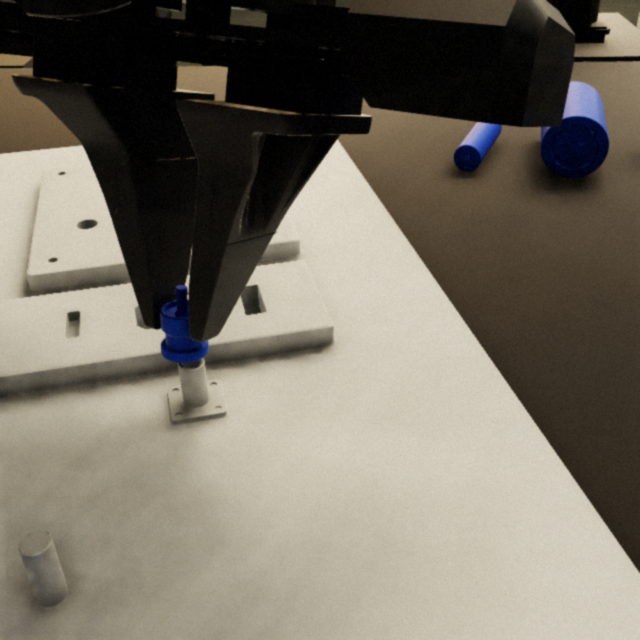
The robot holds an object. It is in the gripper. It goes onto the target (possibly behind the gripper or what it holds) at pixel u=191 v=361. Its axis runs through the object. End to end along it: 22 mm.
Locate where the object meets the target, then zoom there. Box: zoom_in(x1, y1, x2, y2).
zoom_in(140, 270, 260, 390)
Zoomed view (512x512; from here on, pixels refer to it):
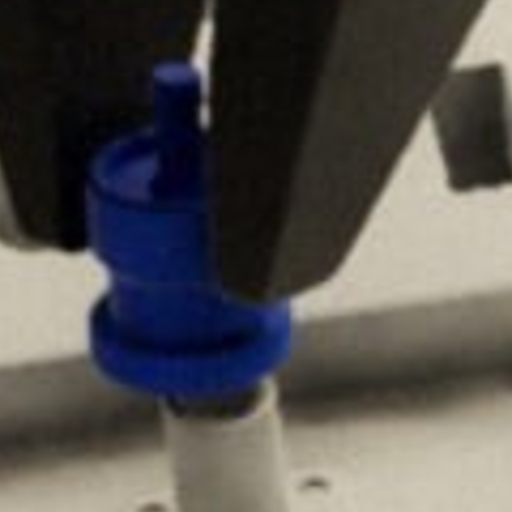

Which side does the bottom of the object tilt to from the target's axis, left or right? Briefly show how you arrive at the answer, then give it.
Bottom at [192, 348]
20 mm back along its center line: [177, 100]
If it were straight, that would be at [158, 115]
The difference has a component of 21.1 px right
At about 14.64 px/mm, that's 21.1 / 14.64 = 1.4 mm
Its top leans asin(1.4 / 20) = 4° that way, so its bottom points left
So: Left

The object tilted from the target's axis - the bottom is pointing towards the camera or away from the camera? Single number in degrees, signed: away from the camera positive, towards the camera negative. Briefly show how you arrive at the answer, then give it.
Bottom at [192, 348]
20 mm back along its center line: [177, 100]
If it were straight, that would be at [158, 115]
The difference has a component of 14.6 px away from the camera
At about 7.52 px/mm, that's 14.6 / 7.52 = 1.9 mm
Its top leans asin(1.9 / 20) = 5° that way, so its bottom points towards the camera
So: -5

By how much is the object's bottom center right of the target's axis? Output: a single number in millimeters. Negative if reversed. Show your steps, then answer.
Bottom at [192, 348], target at [217, 391]
Gap along the axis ≈ 3.4 mm
Pushed straight on, it lands at [198, 386]
Its miss has a component of 18.9 px left
Scale that way ≈ 13.92 px/mm
Offset = 18.9 / 13.92 = 1.4 mm
So: -1.4

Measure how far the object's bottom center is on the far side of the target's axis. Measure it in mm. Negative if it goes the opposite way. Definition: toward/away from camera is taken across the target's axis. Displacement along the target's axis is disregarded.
+1.0

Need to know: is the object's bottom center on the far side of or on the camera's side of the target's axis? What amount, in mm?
Far side, 1.0 mm
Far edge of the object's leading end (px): [185, 300]
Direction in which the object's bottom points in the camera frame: [-0.03, 0.89, 0.46]
